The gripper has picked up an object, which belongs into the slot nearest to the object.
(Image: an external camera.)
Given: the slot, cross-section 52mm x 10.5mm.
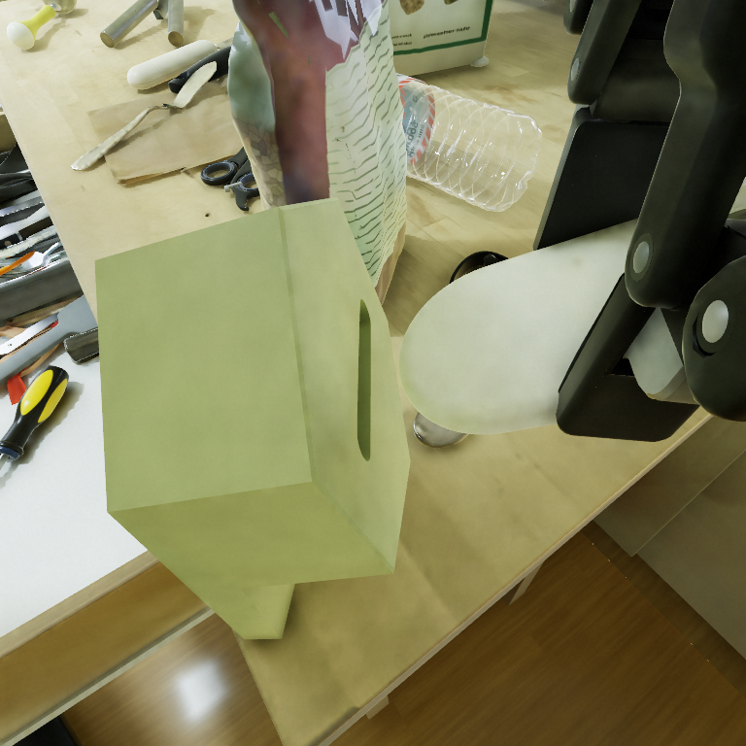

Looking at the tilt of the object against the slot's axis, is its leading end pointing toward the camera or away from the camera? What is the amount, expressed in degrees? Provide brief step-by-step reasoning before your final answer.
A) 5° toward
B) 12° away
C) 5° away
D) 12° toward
If it were straight, the object would be seen about 80° from end-on
It's seen about 68° from end-on
Its tail end leans 80 - 68 = 12° toward the camera, so its leading end points away from the camera
Final answer: B

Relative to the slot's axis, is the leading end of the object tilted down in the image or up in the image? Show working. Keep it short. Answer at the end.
Leading end at (400, 364)
30 mm back along its center line: (514, 334)
If it were straight, that would be at (517, 341)
The difference has a component of 6.9 px up in the image
At about 4.12 px/mm, that's 6.9 / 4.12 = 1.7 mm
Its tail end leans asin(1.7 / 30) = 3° that way, so its leading end points down in the image
Final answer: Down
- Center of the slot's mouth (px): (364, 371)
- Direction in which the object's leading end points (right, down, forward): [-0.87, 0.23, 0.44]
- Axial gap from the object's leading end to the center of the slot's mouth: 9.7 mm
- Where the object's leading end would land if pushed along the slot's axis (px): (365, 371)
